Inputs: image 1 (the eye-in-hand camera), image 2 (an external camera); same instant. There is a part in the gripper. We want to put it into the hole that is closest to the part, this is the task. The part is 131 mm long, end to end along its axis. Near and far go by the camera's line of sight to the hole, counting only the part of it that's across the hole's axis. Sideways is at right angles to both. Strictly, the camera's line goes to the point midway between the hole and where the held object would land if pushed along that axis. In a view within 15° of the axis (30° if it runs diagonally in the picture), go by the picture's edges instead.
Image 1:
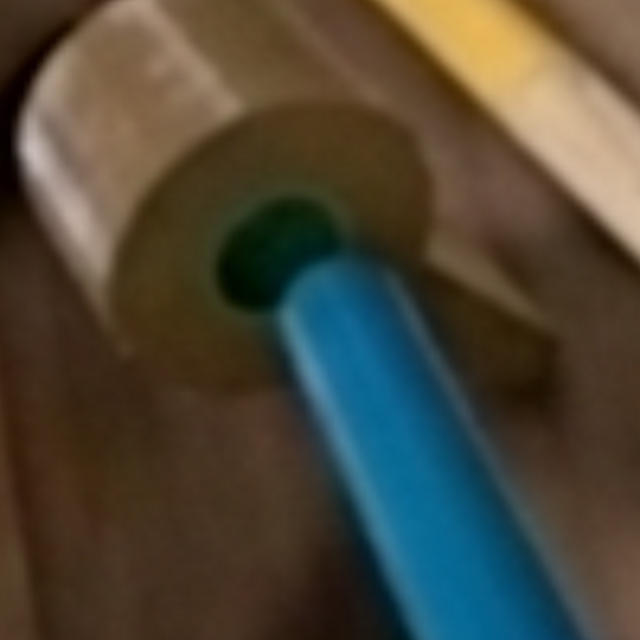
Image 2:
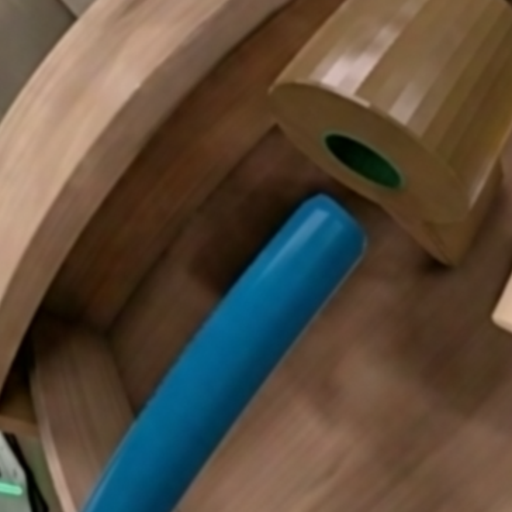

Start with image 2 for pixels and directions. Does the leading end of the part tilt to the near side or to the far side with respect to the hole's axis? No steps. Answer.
far side
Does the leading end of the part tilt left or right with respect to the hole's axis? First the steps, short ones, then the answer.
Leading end at (343, 216)
50 mm back along its center line: (182, 422)
If it were straight, that would be at (225, 441)
The difference has a component of 46.3 px left
At about 5.41 px/mm, that's 46.3 / 5.41 = 8.6 mm
Its rear end leans asin(8.6 / 50) = 10° that way, so its leading end points right
Answer: right
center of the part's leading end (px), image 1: (332, 296)
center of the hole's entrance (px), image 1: (277, 255)
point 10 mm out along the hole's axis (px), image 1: (311, 299)
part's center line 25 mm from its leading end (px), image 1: (391, 418)
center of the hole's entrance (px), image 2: (362, 161)
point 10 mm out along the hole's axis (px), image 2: (335, 204)
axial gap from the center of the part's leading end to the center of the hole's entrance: 11.2 mm
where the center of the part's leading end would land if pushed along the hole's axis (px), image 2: (372, 167)
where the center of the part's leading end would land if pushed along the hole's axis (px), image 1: (294, 247)
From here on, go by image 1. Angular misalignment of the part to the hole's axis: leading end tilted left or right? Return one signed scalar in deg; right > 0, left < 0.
8
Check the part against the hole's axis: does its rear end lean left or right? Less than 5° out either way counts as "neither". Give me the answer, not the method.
left
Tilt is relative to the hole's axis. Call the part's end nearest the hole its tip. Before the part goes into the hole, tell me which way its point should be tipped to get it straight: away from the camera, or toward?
Toward
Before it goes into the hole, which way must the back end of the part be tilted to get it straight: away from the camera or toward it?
The back end must be tilted 8° away from the camera.
